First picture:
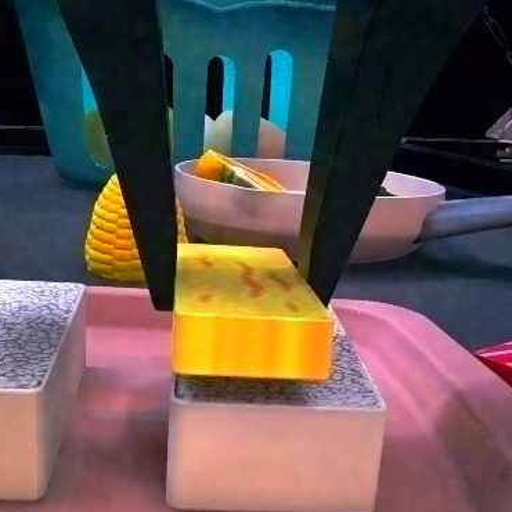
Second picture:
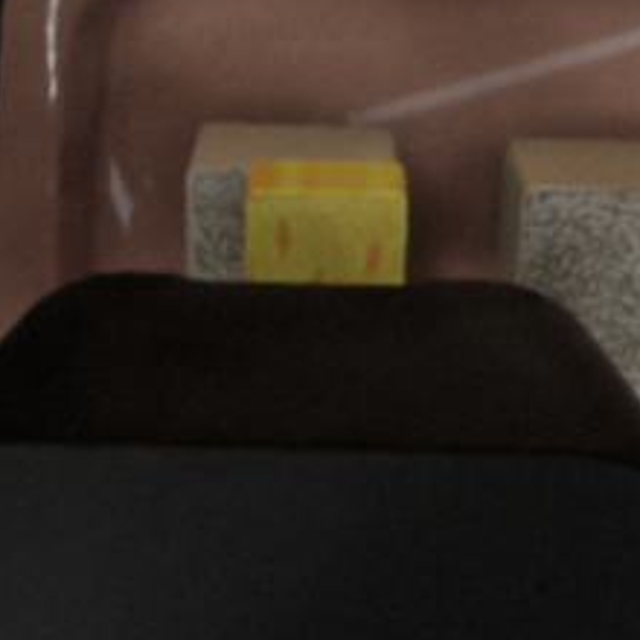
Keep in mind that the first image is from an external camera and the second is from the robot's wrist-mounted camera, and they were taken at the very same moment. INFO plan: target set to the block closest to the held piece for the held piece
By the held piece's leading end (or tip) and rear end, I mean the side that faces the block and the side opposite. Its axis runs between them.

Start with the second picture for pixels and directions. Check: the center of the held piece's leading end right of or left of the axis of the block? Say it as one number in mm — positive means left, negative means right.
-6.2
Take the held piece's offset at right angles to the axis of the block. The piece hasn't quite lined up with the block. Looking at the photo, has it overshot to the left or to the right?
It has overshot to the right.
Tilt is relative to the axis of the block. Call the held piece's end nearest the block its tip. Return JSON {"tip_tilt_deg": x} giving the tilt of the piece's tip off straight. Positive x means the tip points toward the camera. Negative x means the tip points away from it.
{"tip_tilt_deg": 4}
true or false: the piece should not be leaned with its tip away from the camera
false
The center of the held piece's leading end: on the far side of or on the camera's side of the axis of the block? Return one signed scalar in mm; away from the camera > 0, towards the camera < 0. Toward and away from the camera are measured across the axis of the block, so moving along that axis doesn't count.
-2.4
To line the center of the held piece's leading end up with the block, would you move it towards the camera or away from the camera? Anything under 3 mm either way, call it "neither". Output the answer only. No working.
neither
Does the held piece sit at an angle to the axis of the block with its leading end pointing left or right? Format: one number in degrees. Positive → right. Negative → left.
0
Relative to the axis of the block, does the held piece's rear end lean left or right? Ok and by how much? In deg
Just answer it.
0°
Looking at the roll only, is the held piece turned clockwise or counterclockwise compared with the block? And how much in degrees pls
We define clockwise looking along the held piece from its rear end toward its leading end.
counterclockwise, 1°
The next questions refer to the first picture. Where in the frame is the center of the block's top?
x=265, y=337
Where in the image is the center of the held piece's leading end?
x=237, y=324
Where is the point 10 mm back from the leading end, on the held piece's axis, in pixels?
x=240, y=275
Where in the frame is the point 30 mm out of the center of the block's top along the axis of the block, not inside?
x=276, y=190
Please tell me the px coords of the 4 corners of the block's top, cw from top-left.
x=178, y=288, x=331, y=295, x=392, y=408, x=168, y=399
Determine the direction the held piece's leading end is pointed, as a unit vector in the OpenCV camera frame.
[-0.07, 0.97, 0.24]
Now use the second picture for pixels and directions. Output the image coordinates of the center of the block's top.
x=288, y=349
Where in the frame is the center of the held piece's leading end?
x=323, y=349
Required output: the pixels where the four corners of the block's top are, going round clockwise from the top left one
x=183, y=166, x=402, y=173, x=384, y=516, x=184, y=510
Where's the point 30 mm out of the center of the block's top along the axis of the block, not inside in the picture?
x=281, y=467
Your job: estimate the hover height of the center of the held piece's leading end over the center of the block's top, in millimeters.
3.1 mm
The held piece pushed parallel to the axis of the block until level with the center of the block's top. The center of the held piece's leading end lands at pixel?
x=323, y=339
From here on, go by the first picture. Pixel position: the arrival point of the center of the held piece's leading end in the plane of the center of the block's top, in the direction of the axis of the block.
x=236, y=339
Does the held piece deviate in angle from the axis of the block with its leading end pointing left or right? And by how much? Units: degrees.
0°
